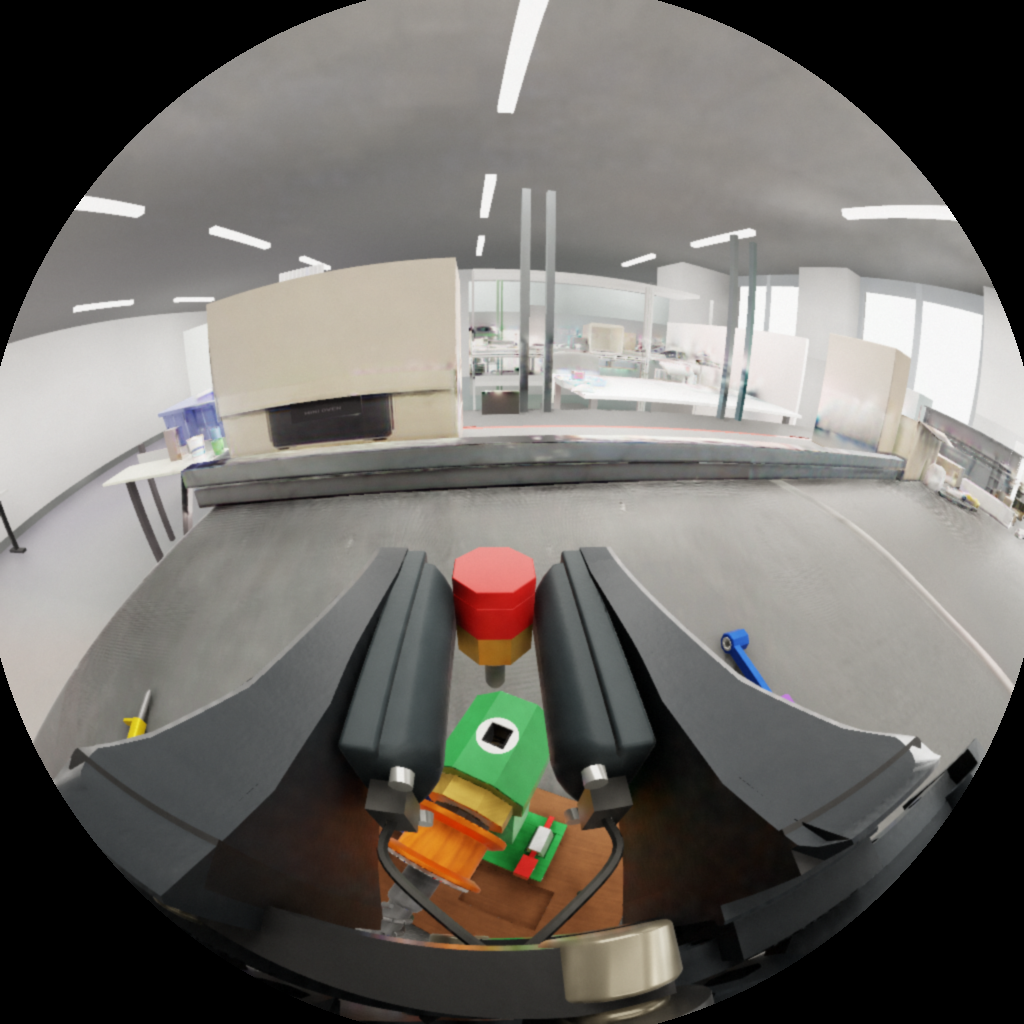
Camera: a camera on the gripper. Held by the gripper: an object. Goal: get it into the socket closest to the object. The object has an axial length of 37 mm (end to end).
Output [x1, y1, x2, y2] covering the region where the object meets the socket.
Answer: [410, 580, 600, 770]
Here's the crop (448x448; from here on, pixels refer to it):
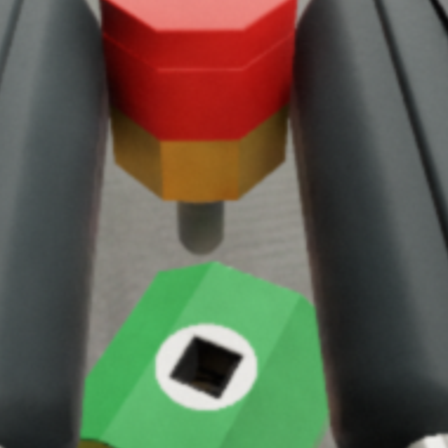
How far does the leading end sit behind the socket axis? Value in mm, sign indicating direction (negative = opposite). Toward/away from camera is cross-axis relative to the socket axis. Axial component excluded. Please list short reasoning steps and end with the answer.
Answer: Leading end at (201,244), socket at (206,366)
Gap along the axis ≈ 24.6 mm
Pushed straight in, it lands at (205,347)
Its miss has a component of 18.8 px away from the viewer
Scale that way ≈ 6.49 px/mm
Offset = 18.8 / 6.49 = 2.9 mm
Answer: 2.9
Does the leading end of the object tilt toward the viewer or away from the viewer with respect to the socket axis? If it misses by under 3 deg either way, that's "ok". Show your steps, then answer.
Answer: Leading end at (201,244)
30 mm back along its center line: (198,36)
If it were straight, that would be at (193,45)
The difference has a component of 9.7 px away from the viewer
At about 7.57 px/mm, that's 9.7 / 7.57 = 1.3 mm
Its rear end leans asin(1.3 / 30) = 2° that way, so its leading end points toward the viewer
Answer: ok
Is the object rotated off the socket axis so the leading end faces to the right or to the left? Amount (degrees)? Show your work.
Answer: Leading end at (201,244)
30 mm back along its center line: (198,36)
If it were straight, that would be at (193,45)
The difference has a component of 5.1 px to the right
At about 11.5 px/mm, that's 5.1 / 11.5 = 0.4 mm
Its rear end leans asin(0.4 / 30) = 1° that way, so its leading end points to the left
Answer: 1 deg left
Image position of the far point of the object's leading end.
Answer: (200,228)
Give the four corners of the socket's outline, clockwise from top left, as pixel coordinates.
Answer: (195,337), (241,356), (218,396), (171,375)
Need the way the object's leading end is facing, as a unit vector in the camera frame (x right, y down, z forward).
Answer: [-0.02, 0.90, 0.43]
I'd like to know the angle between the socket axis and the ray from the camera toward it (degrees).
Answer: 27
